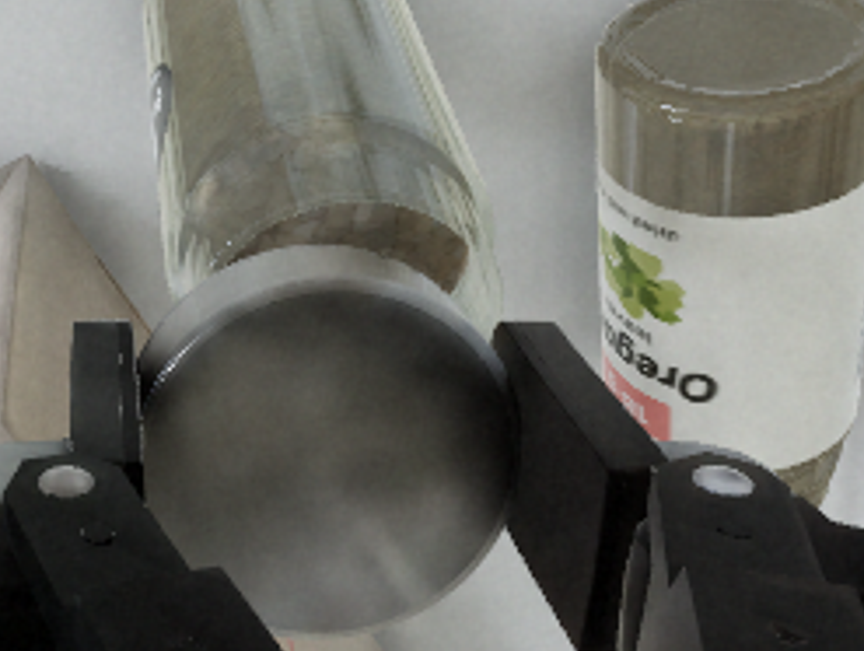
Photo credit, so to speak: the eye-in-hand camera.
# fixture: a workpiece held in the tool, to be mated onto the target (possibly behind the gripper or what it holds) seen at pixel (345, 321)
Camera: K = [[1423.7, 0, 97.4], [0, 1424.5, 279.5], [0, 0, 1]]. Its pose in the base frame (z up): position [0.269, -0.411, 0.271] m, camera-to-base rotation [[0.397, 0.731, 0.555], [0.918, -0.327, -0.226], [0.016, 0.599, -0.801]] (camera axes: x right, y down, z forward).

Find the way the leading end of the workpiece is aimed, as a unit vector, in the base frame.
[0.31, -0.15, -0.94]
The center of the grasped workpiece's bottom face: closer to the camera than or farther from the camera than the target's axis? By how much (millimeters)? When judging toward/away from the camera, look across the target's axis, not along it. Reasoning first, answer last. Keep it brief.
Leading end at [309, 423], target at [345, 321]
Gap along the axis ≈ 11.6 mm
Pushed straight on, it lands at [296, 360]
Its miss has a component of 28.1 px farther from the camera
Scale that way ≈ 6.12 px/mm
Offset = 28.1 / 6.12 = 4.6 mm
So: 4.6 mm farther
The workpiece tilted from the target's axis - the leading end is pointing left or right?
left
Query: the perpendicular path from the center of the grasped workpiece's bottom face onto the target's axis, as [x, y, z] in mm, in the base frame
[-3.5, 7.6, 0.0]
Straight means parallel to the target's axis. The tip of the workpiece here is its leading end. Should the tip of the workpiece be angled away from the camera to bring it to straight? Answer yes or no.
no
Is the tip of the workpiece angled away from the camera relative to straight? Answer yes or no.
yes
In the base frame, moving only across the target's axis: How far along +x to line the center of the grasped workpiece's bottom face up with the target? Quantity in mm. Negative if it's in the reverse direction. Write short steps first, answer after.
Move right ≈ 7.0 mm, along [0.15, 0.99, 0.00]
Move farther from the camera ≈ -4.6 mm, along [0.99, -0.15, 0.00]
x: 7.0 × 0.15 + -4.6 × 0.99 = -3.5 mm
So: -3.5
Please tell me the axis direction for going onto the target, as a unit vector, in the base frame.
[0.00, 0.00, -1.00]
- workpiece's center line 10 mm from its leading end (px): [323, 457]
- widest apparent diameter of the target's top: 317 px
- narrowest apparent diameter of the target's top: 240 px
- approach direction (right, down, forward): [-0.02, -0.60, 0.80]
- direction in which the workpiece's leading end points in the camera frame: [-0.03, -0.29, 0.96]
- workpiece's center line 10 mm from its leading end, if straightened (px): [320, 482]
